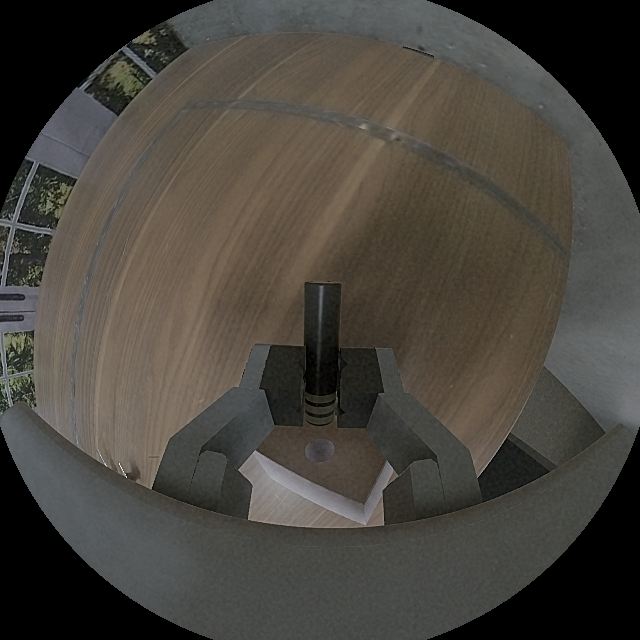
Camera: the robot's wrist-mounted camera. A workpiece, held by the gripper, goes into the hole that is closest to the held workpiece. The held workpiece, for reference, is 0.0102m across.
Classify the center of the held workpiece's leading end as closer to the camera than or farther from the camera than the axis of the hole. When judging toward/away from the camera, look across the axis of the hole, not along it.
Farther
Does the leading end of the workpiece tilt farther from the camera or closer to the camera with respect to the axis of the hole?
Closer
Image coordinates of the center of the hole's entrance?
(319, 450)
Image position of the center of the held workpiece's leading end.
(319, 419)
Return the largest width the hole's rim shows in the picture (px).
30 px
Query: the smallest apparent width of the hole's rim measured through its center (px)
23 px
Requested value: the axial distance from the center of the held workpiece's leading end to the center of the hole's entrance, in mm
15.4 mm
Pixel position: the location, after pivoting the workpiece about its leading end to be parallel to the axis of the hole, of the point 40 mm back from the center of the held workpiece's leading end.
(290, 308)
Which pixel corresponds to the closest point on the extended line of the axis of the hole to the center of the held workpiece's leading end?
(311, 425)
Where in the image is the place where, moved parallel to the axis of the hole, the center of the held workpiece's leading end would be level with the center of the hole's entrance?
(326, 444)
